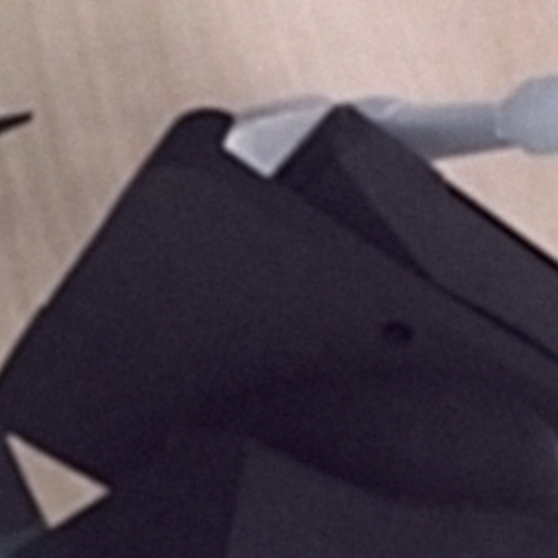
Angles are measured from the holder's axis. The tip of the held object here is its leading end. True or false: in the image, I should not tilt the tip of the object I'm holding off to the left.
True
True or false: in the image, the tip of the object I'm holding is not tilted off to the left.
False
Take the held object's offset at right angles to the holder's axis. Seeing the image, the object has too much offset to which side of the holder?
The left
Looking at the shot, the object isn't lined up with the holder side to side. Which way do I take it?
Right
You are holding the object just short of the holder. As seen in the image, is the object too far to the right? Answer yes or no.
No
